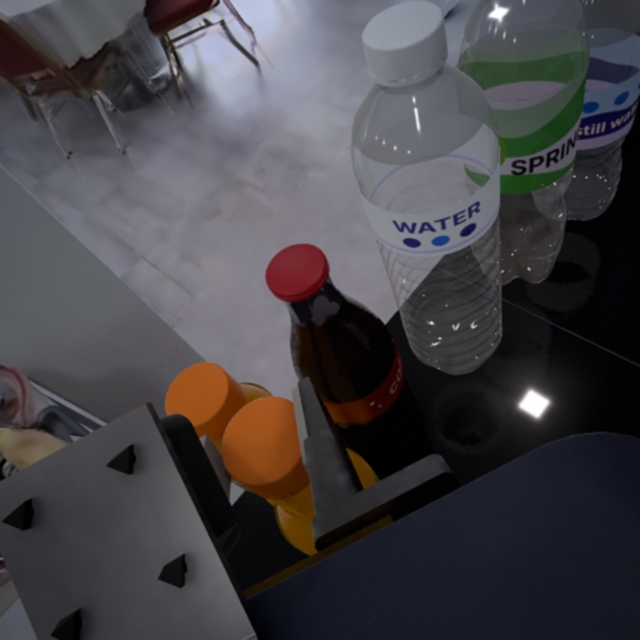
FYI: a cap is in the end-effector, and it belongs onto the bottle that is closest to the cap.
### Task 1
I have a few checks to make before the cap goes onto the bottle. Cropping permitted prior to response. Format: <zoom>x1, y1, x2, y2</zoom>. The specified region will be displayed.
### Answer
<zoom>240, 370, 410, 540</zoom>
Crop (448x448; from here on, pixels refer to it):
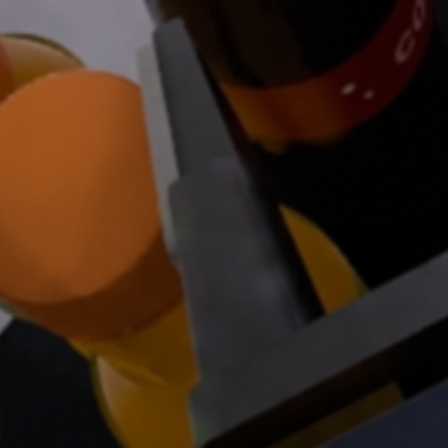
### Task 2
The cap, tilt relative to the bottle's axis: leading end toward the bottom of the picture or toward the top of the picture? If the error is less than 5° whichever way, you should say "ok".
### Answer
ok
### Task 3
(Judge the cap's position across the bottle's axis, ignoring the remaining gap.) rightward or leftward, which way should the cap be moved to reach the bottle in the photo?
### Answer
rightward
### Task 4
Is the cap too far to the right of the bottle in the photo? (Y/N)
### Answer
N
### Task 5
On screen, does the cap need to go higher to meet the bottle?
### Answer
No
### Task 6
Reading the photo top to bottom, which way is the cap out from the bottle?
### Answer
Toward the top
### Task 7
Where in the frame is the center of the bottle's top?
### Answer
(146, 271)
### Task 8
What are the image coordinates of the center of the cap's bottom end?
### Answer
(109, 223)
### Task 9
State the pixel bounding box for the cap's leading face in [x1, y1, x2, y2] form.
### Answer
[3, 113, 220, 343]
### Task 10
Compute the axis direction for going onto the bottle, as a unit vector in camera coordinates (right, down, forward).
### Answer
[0.30, 0.52, 0.80]
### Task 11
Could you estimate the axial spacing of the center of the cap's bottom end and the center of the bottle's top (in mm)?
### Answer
13.6
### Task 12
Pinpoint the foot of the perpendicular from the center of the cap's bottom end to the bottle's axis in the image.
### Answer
(113, 244)
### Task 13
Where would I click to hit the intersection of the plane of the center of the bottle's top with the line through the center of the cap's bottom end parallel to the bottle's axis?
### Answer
(142, 251)
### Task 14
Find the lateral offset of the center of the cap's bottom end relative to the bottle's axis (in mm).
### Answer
3.2
